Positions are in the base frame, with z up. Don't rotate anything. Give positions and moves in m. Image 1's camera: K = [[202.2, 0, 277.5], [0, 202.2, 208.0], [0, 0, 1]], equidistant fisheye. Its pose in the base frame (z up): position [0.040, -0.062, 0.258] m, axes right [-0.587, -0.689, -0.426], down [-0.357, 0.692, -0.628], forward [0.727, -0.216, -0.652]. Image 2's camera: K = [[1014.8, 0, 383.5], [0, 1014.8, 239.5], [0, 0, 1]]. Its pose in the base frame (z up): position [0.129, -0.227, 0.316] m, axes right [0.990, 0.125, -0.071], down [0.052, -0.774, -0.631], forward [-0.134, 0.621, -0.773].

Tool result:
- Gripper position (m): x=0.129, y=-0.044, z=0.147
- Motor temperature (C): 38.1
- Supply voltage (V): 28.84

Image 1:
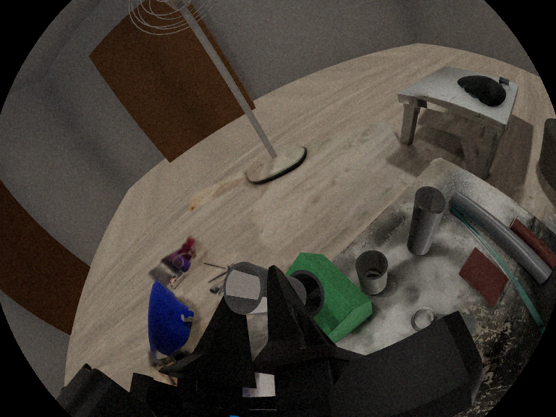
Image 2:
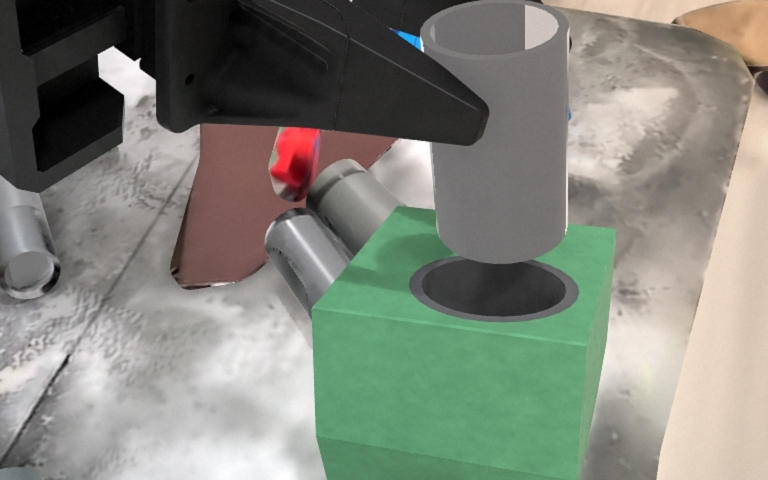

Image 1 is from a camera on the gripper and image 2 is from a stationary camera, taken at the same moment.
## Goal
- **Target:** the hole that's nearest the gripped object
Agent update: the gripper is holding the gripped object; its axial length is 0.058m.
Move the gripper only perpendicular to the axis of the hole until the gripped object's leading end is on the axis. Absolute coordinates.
x=0.128, y=-0.045, z=0.148
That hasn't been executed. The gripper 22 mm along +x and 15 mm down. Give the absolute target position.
x=0.151, y=-0.044, z=0.132
